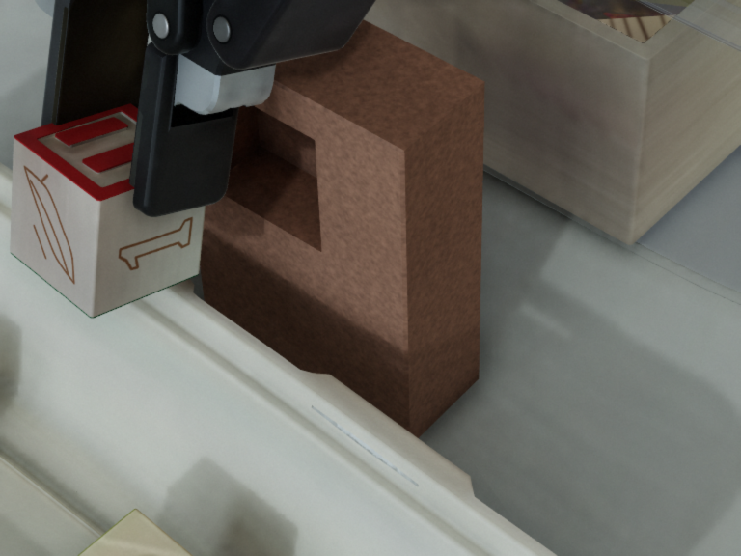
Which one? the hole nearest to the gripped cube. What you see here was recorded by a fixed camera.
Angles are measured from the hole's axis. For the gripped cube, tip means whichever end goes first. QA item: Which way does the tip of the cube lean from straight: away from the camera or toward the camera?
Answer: The tip leans 7° away from the camera.

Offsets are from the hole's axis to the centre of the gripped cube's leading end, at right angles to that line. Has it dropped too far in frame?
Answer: No

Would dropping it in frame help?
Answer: Yes

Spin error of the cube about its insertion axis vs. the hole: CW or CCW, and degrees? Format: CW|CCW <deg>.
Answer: CCW 2

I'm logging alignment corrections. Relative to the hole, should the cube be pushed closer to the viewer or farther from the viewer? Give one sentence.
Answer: It should be pushed closer to the viewer.

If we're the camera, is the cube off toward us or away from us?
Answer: away from us

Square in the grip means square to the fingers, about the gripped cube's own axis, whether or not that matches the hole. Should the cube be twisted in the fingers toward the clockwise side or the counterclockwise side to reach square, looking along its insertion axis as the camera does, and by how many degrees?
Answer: the counterclockwise side, 2 degrees

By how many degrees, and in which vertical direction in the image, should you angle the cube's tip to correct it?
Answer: 15° up

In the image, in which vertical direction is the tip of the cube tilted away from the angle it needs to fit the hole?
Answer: Down
